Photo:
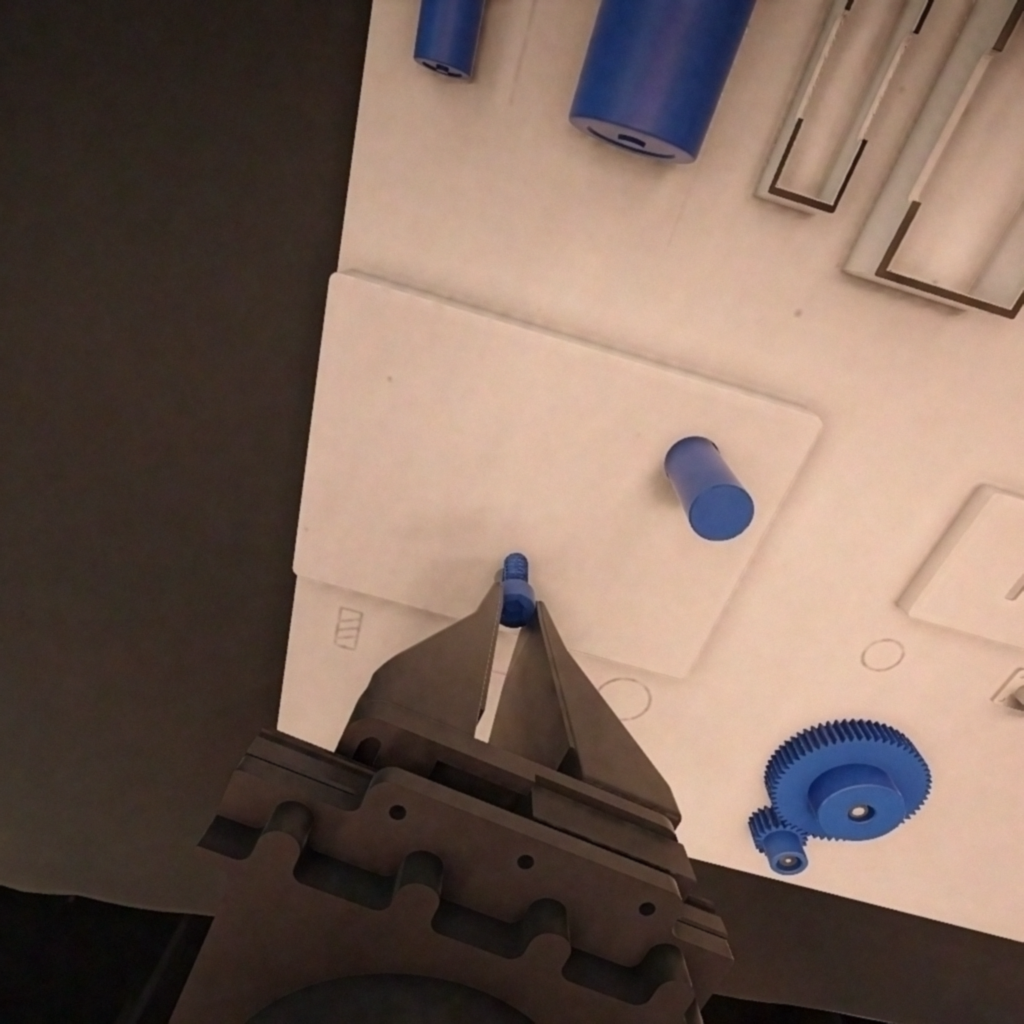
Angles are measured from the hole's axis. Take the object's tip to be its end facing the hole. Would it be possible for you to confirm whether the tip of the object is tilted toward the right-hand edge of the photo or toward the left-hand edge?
It is tilted toward the left-hand edge.

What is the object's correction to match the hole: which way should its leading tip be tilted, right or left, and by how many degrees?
Right, 2 degrees

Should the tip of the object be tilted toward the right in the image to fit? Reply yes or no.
yes

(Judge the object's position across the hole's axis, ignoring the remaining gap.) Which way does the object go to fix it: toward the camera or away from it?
Away from the camera, 8 mm.

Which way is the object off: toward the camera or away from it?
Toward the camera, 8 mm.

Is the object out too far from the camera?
No

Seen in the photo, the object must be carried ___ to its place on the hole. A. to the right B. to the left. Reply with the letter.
B

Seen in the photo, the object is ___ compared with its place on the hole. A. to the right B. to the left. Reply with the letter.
A

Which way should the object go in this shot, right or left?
It should go left.
